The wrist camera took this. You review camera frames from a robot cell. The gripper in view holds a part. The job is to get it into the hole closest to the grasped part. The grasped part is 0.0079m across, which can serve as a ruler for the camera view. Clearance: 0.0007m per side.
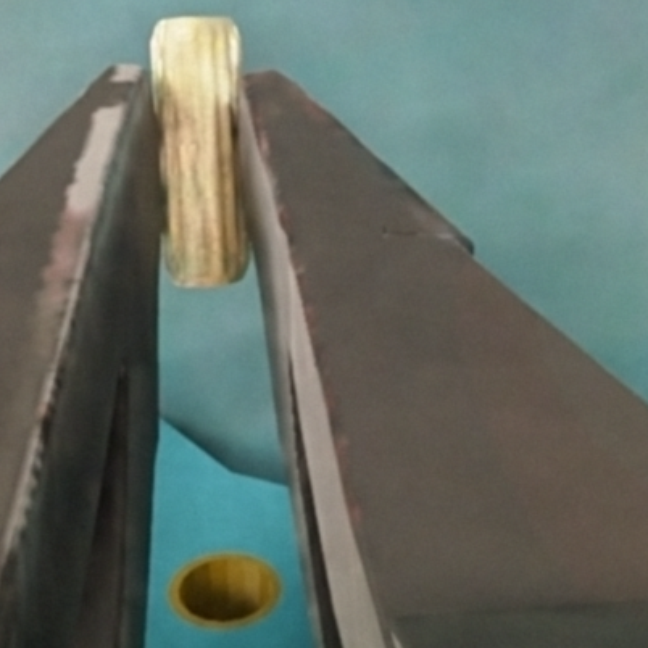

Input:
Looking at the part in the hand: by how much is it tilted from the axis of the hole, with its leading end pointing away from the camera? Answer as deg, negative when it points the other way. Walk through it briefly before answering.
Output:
If it were straight, the part would be seen about 67° from end-on
It's seen about 81° from end-on
Its back end leans 81 - 67 = 14° further from the camera, so its leading end points nearer to the camera
So: -14
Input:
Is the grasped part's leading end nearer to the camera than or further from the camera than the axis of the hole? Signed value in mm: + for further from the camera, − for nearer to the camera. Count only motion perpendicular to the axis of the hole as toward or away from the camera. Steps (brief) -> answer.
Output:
Leading end at [208, 280], hole at [225, 589]
Gap along the axis ≈ 33.6 mm
Pushed straight in, it lands at [228, 589]
Its miss has a component of 0.3 px nearer to the camera
Scale that way ≈ 6.65 px/mm
Offset = 0.3 / 6.65 = 0.0 mm
So: 0.0
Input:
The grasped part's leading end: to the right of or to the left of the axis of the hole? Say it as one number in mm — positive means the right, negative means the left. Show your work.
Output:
Leading end at [208, 280], hole at [225, 589]
Gap along the axis ≈ 33.6 mm
Pushed straight in, it lands at [228, 589]
Its miss has a component of 3.1 px to the right
Scale that way ≈ 9.94 px/mm
Offset = 3.1 / 9.94 = 0.3 mm
So: 0.3
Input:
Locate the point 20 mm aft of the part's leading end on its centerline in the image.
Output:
[196, 60]
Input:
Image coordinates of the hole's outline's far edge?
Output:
[223, 558]
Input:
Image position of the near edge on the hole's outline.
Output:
[227, 621]
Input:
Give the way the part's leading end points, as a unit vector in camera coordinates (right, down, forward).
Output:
[0.05, 1.00, 0.06]
